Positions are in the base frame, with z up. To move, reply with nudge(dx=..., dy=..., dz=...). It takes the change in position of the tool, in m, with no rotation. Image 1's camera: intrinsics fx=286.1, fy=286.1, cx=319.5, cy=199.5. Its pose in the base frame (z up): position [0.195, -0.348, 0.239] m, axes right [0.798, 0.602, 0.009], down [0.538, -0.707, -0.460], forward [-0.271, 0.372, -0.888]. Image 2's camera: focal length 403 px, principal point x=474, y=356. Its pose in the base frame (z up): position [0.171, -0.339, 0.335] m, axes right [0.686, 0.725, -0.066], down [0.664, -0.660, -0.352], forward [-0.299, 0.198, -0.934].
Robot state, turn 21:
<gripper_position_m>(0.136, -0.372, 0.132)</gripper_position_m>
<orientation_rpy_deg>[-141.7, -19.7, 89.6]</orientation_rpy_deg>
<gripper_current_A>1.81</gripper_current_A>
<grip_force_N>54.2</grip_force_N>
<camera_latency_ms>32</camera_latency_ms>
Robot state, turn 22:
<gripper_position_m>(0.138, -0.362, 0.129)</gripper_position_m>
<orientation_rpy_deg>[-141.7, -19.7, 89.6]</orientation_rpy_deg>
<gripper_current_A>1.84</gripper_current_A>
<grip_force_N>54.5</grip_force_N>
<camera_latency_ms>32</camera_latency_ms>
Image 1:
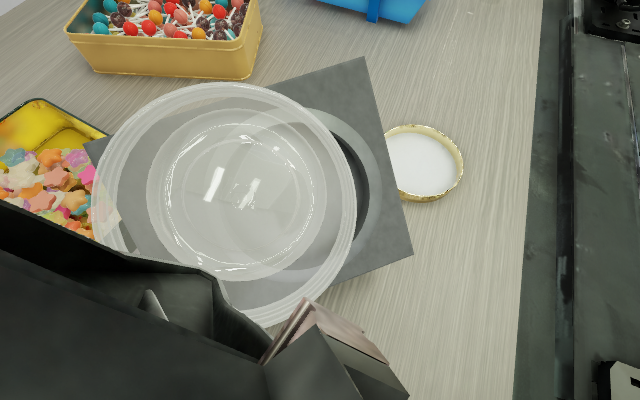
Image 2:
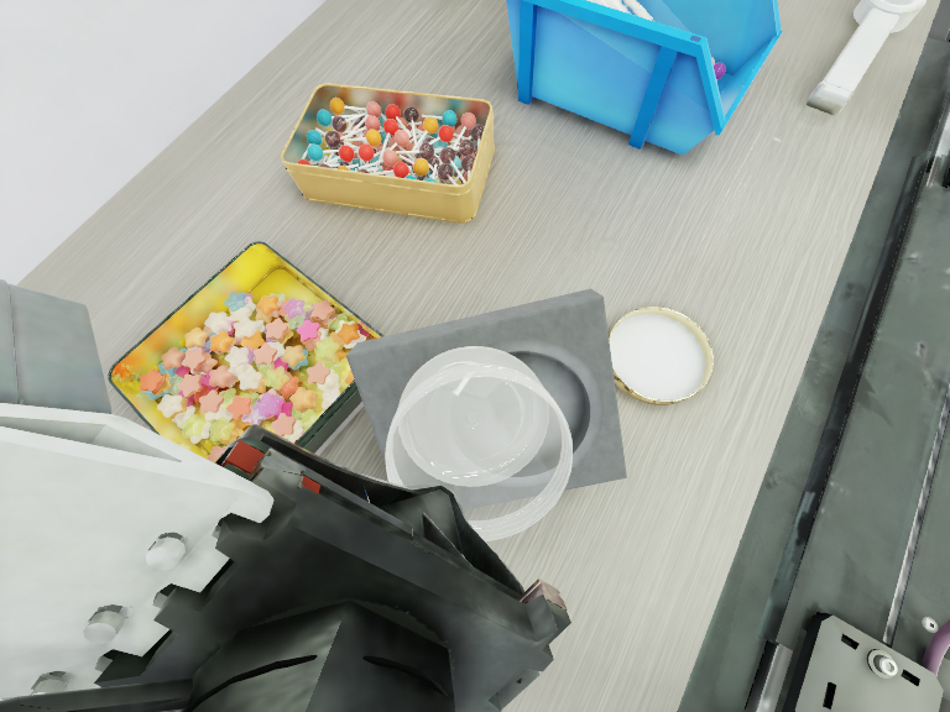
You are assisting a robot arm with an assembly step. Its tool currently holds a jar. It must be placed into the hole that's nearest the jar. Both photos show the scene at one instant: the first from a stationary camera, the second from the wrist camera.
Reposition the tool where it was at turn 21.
nudge(dx=-0.002, dy=-0.010, dz=0.003)

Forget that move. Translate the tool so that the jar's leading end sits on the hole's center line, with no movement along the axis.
nudge(dx=0.023, dy=0.016, dz=-0.007)
